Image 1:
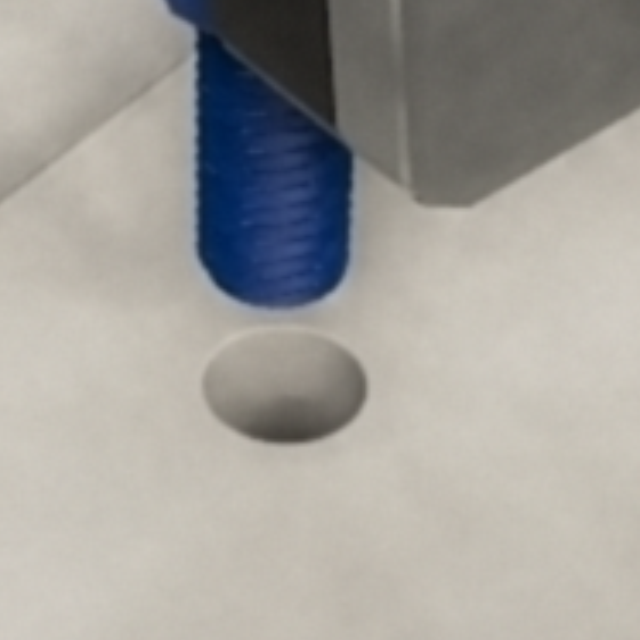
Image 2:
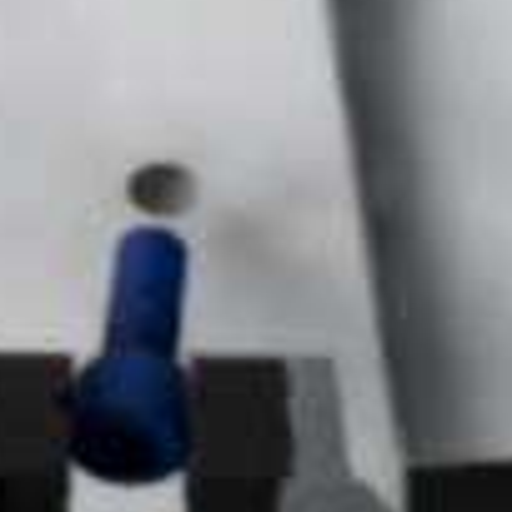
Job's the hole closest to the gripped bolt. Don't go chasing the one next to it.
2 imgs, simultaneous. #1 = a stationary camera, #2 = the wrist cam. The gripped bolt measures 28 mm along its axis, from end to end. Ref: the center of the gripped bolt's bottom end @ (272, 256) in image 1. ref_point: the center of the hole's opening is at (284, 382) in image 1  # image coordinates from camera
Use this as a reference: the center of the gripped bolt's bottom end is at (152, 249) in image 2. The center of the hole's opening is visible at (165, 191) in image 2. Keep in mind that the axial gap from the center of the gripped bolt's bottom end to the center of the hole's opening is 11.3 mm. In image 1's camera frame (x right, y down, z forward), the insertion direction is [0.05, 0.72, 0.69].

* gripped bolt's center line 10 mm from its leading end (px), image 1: (275, 119)
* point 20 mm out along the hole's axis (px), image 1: (293, 115)
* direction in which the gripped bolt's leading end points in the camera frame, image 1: [0.06, 0.70, 0.71]
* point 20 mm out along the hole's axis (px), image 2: (152, 316)
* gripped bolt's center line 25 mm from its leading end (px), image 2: (130, 422)
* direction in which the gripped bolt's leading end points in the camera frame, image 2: [0.02, -0.60, 0.80]
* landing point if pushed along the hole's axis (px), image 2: (160, 181)
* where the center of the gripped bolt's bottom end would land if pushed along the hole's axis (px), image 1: (268, 402)
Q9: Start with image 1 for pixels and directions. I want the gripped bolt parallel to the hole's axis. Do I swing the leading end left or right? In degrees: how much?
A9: 0 deg
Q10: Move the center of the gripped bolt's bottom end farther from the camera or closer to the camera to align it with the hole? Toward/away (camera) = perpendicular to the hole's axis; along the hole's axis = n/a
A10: farther
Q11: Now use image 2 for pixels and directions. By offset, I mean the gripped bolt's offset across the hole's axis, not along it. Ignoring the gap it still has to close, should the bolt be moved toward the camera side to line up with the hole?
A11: No
